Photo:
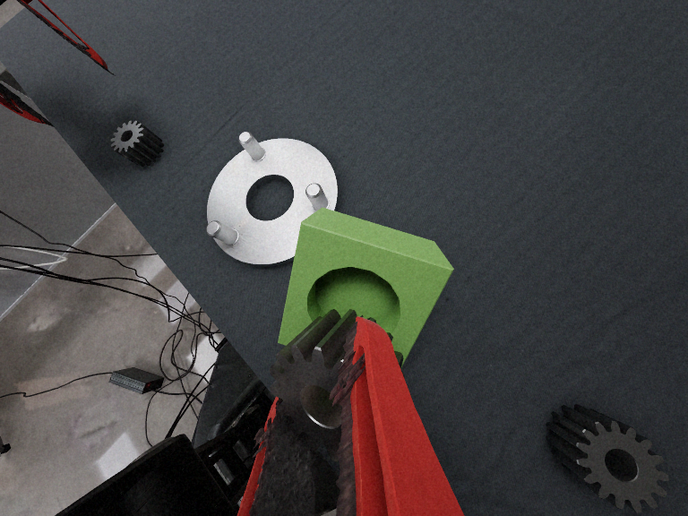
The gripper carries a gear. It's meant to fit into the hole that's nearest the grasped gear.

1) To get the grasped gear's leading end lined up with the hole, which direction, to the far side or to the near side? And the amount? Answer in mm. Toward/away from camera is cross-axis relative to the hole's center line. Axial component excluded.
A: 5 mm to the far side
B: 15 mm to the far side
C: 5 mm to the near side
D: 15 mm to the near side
C
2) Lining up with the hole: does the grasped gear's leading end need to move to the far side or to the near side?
near side
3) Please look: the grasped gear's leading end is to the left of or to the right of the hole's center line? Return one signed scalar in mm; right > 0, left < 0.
+4
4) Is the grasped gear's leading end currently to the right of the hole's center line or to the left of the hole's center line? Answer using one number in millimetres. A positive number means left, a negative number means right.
-4
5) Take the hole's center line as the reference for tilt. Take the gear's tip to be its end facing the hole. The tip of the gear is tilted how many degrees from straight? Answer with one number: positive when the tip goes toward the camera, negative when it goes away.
-4°
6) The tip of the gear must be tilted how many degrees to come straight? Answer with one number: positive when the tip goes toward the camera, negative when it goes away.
+4°
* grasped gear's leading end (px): (352, 355)
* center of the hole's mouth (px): (352, 309)
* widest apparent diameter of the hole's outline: 95 px
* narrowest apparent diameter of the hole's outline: 78 px
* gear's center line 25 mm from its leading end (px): (321, 405)
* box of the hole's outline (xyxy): [307, 267, 400, 346]
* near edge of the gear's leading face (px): (361, 311)
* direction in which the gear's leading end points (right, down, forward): [0.43, -0.24, 0.87]
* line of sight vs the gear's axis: 44 degrees
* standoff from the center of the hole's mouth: 24 mm
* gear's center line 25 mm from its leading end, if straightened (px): (343, 418)
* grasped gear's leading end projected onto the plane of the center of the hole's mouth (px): (358, 319)
